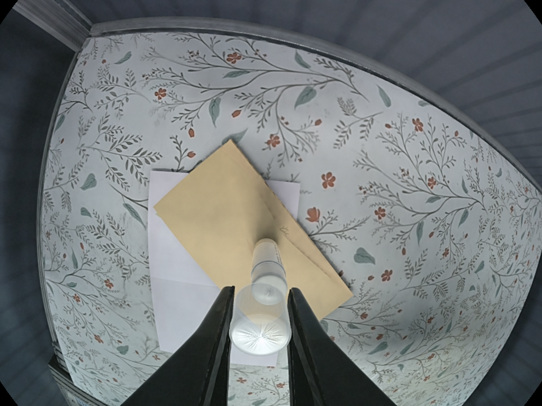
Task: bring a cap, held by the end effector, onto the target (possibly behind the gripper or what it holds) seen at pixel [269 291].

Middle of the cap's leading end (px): (260, 304)
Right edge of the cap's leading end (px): (286, 303)
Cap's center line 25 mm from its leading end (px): (260, 336)
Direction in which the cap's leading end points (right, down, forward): [-0.04, -0.12, 0.99]
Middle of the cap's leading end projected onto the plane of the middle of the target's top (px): (260, 282)
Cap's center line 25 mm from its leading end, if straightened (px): (260, 334)

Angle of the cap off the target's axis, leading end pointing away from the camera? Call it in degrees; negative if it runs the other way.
-2

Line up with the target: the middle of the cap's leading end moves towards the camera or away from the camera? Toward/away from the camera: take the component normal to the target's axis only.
Away
